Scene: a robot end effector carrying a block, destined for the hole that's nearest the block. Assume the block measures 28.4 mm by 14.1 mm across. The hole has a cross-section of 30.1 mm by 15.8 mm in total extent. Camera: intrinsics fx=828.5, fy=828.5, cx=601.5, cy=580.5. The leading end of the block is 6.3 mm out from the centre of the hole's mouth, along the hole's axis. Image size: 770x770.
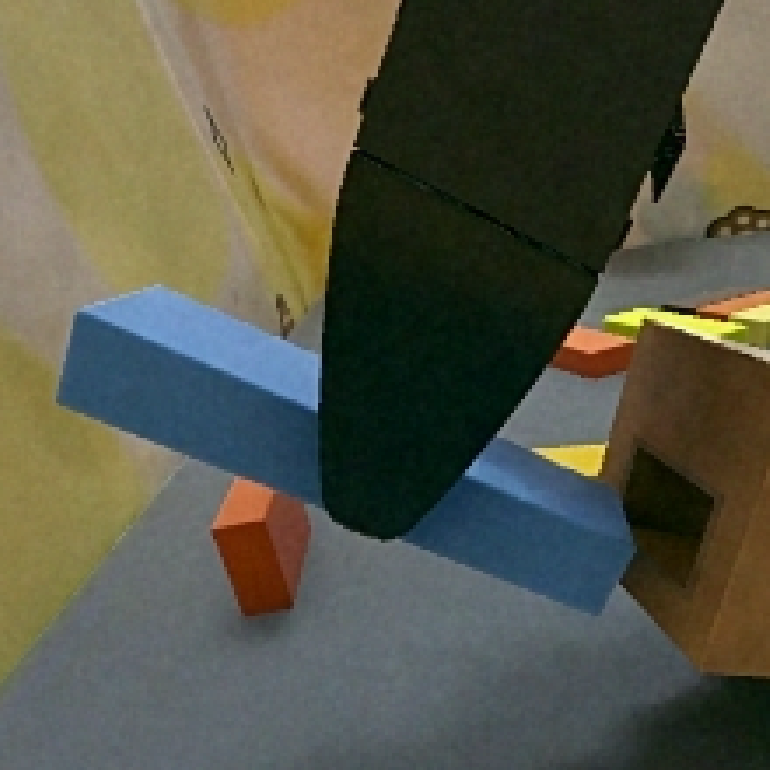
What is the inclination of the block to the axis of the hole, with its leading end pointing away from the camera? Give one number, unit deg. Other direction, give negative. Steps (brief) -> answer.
If it were straight, the block would be seen about 64° from end-on
It's seen about 74° from end-on
Its back end leans 74 - 64 = 10° farther from the camera, so its leading end points closer to the camera
Answer: -10
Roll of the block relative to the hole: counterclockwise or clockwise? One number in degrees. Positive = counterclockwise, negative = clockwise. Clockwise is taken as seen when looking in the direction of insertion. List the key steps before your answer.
Across its leading end, its midline runs from (591, 582) to (627, 515)
Matched to the hole, that would run from (591, 583) to (626, 513)
So it's rolled about 5° clockwise
Answer: -5
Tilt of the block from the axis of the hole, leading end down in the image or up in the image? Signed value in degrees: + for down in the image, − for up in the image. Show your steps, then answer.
Leading end at (609, 549)
50 mm back along its center line: (330, 431)
If it were straight, that would be at (311, 508)
The difference has a component of 80.1 px up in the image
At about 6.51 px/mm, that's 80.1 / 6.51 = 12.3 mm
Its back end leans asin(12.3 / 50) = 14° that way, so its leading end points down in the image
Answer: +14
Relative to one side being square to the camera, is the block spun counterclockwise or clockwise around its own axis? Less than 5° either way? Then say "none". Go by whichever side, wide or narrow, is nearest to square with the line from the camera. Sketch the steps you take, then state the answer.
Across its leading end, its midline runs from (591, 582) to (627, 515)
Square to the camera, that would run from (593, 586) to (624, 512)
So it's rolled about 19° clockwise
Answer: clockwise
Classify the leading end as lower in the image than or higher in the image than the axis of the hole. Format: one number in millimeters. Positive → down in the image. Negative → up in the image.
+7.6
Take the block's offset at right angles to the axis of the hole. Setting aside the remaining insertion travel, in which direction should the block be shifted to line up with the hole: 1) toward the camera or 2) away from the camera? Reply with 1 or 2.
1
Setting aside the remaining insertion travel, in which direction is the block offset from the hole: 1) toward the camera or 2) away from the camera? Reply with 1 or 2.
2
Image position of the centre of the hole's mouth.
(660, 512)
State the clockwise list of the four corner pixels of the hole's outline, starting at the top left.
(638, 444), (715, 498), (685, 590), (615, 523)
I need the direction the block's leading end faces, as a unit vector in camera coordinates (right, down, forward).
[0.89, 0.36, 0.27]
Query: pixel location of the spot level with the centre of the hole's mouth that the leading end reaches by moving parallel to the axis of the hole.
(640, 553)
